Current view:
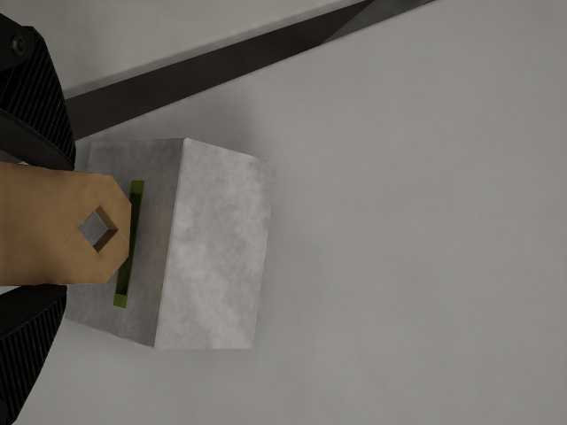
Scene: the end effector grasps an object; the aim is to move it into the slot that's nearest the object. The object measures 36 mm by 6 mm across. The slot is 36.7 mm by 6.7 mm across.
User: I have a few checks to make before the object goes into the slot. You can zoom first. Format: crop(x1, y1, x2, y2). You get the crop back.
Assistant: crop(0, 140, 230, 370)
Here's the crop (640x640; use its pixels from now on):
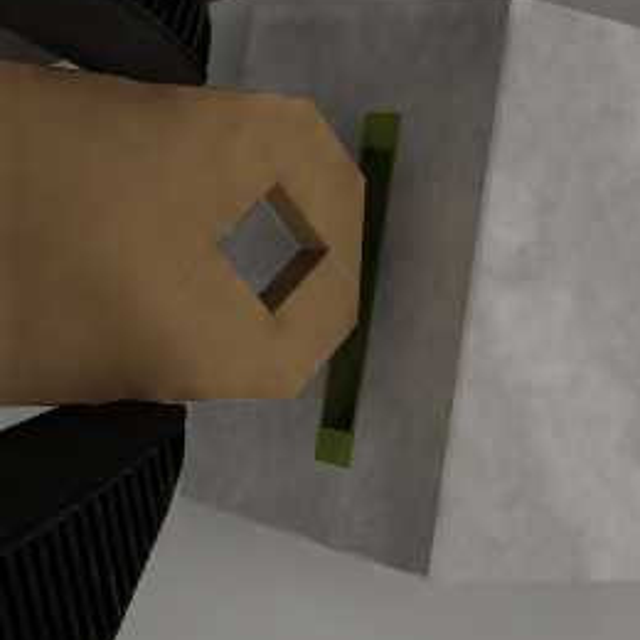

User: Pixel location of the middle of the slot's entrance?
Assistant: [357, 287]

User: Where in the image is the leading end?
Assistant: [347, 250]

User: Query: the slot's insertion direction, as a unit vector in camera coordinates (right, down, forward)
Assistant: [0.68, 0.14, 0.72]

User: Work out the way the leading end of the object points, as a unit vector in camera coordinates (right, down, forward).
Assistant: [0.61, 0.06, 0.79]

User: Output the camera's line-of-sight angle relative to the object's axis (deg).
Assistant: 51 degrees

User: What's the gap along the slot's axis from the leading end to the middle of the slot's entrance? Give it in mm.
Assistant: 5.2 mm

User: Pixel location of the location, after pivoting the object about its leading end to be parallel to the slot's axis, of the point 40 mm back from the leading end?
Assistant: [34, 206]

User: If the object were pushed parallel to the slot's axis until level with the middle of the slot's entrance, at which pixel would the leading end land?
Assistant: [382, 255]

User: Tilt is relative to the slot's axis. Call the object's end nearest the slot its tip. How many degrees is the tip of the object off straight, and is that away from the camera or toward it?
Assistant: 6°, away from the camera

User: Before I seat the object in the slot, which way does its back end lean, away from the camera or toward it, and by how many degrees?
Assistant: Toward the camera, by 6 degrees.

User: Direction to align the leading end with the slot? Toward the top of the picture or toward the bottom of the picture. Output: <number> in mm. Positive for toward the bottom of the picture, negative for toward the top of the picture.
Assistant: +4.4

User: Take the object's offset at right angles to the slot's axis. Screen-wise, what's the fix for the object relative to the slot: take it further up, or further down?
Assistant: Take it further down on the screen.

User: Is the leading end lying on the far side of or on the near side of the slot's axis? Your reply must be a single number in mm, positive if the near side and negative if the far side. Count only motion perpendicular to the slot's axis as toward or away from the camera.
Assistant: +4.5

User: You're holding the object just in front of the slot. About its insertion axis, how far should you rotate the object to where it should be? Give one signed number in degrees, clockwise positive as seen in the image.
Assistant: +3°

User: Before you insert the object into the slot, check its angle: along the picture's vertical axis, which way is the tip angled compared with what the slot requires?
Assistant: Up

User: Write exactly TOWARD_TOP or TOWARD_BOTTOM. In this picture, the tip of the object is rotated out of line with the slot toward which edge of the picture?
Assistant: TOWARD_TOP
